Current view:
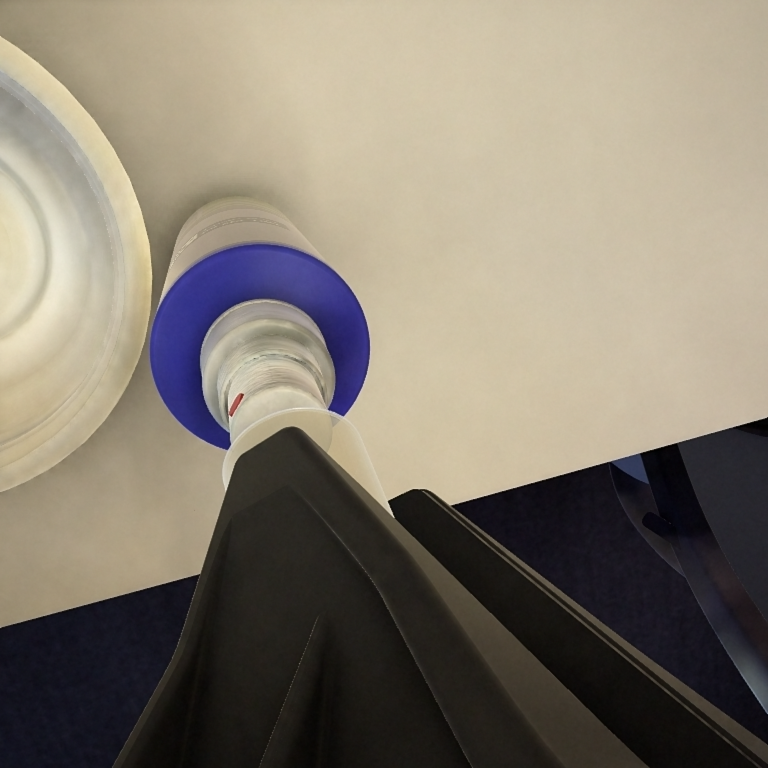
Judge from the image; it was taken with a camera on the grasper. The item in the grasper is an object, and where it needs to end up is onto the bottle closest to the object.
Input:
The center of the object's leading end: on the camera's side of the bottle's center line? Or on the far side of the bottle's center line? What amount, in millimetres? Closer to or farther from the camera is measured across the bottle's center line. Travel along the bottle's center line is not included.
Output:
0.4 mm to the far side
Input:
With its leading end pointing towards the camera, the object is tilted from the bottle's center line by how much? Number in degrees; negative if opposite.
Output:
+17
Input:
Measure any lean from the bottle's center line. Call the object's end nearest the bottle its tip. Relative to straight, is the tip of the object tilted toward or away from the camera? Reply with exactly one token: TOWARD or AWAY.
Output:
TOWARD
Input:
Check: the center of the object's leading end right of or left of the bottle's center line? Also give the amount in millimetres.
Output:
0.7 mm right
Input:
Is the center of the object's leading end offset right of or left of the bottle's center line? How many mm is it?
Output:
0.7 mm right
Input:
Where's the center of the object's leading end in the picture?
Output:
(294, 464)
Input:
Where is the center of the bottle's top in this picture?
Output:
(282, 436)
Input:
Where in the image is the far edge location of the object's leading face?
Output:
(307, 513)
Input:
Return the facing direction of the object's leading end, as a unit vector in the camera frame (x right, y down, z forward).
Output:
[-0.29, -0.56, 0.77]
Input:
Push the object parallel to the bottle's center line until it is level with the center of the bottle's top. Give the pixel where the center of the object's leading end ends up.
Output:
(287, 436)
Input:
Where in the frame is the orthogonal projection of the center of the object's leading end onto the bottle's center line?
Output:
(289, 463)
